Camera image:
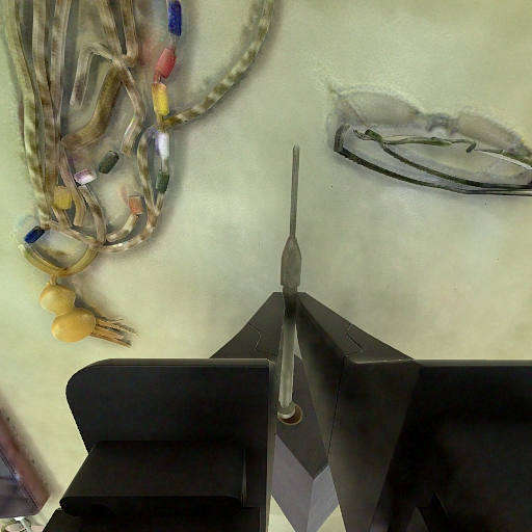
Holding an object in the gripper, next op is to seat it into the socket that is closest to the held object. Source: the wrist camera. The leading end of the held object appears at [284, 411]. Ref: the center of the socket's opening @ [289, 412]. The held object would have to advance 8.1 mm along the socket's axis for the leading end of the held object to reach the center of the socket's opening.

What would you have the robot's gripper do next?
Move the object 0.0027 m right and 0.0065 m farther from the camera. Then push it straight in.
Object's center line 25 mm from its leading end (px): [286, 371]
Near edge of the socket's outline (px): [288, 423]
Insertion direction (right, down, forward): [-0.02, 0.95, 0.32]
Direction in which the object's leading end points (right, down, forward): [-0.01, 0.95, 0.32]
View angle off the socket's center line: 41°
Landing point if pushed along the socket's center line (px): [283, 423]
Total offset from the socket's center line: 0.0071 m
